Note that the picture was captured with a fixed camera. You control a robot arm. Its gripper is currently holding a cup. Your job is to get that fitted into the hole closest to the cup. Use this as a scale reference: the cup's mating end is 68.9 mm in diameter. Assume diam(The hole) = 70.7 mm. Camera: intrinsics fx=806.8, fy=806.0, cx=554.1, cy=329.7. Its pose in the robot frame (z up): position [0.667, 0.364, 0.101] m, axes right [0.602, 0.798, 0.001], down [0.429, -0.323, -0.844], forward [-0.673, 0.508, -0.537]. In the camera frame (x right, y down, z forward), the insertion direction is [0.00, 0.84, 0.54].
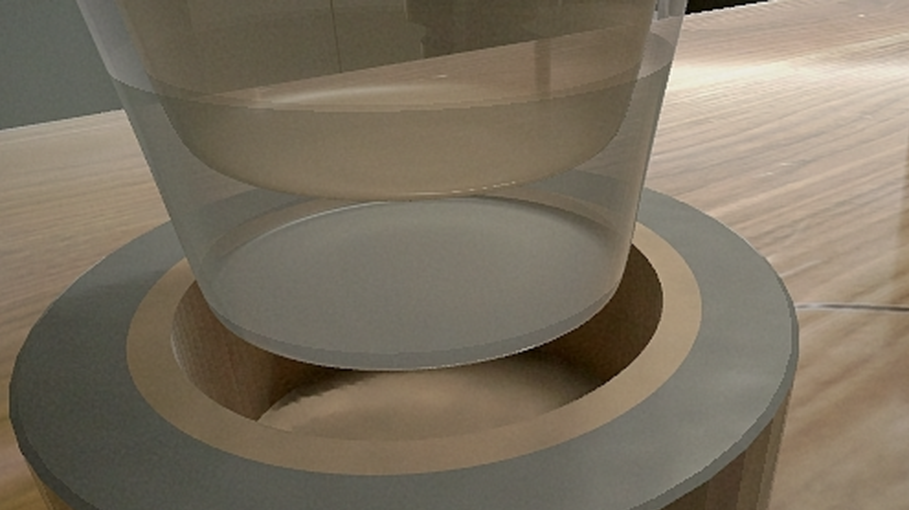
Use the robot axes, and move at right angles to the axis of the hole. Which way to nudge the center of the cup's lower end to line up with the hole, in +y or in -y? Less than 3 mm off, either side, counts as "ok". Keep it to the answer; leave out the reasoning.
ok

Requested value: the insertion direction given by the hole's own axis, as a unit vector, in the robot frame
[0.00, 0.00, -1.00]

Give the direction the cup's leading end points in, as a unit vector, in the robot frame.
[0.04, -0.04, -1.00]

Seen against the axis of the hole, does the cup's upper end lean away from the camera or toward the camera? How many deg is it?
3° away

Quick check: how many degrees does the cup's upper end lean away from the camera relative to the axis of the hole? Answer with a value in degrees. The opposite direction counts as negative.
3

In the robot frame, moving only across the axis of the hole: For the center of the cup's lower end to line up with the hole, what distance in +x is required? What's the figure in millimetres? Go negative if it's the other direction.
0

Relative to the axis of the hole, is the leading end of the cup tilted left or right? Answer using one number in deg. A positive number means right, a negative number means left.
-1

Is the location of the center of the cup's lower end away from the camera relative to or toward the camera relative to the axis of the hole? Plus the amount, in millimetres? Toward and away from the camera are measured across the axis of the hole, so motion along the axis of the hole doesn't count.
0 mm

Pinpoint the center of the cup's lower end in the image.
[421, 268]

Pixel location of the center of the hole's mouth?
[425, 287]

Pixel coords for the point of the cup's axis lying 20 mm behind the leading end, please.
[411, 134]

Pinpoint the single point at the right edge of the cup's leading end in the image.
[616, 255]

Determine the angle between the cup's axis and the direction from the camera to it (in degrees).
65

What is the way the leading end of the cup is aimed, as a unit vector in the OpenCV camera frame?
[-0.01, 0.87, 0.49]

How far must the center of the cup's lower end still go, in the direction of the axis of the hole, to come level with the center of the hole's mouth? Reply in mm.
3 mm

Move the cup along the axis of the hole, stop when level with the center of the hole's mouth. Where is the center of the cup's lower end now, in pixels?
[423, 287]

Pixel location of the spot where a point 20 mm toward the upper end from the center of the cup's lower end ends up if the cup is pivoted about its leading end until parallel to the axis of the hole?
[408, 136]
